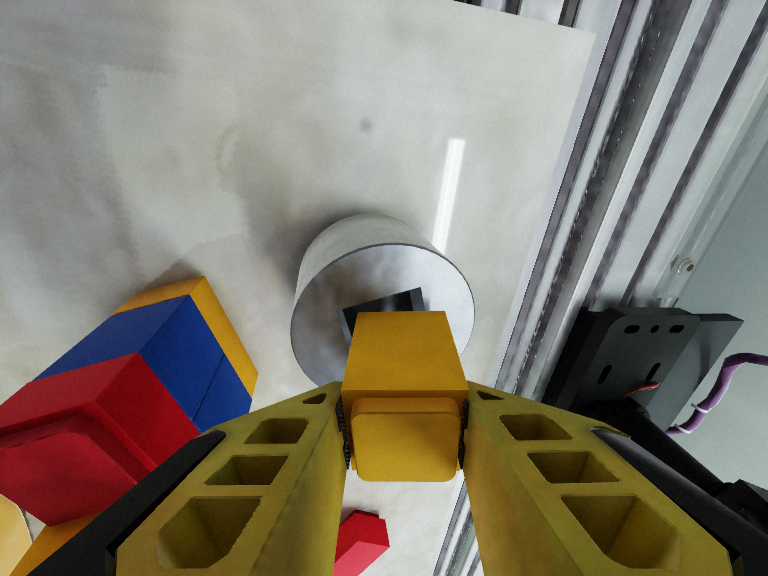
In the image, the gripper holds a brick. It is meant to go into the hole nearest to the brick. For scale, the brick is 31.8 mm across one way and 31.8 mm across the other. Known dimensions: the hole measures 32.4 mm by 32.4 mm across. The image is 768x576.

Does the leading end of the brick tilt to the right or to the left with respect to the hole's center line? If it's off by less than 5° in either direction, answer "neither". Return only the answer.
Right
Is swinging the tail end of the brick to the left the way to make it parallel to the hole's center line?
No
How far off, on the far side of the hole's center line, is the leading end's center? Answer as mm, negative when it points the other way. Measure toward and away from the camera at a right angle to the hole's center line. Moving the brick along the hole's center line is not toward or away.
4.9
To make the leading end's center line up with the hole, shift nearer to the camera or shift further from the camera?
Nearer
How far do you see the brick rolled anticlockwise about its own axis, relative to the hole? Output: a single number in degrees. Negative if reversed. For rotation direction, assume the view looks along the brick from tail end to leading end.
-10
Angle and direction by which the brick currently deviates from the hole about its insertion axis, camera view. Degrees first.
10° clockwise
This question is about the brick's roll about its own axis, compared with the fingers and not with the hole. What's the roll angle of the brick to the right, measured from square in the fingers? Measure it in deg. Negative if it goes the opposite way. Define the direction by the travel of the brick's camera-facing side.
0
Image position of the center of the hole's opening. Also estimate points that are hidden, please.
[387, 333]
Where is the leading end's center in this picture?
[401, 346]
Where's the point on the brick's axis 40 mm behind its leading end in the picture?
[405, 439]
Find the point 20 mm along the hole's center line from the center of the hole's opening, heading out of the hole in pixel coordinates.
[399, 367]
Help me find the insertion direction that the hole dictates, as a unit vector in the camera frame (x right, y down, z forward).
[-0.19, -0.43, 0.88]
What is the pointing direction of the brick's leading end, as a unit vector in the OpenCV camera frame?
[0.03, -0.44, 0.90]
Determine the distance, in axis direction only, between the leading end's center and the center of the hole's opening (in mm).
4.6 mm
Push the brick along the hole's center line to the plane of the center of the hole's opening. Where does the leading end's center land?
[399, 339]
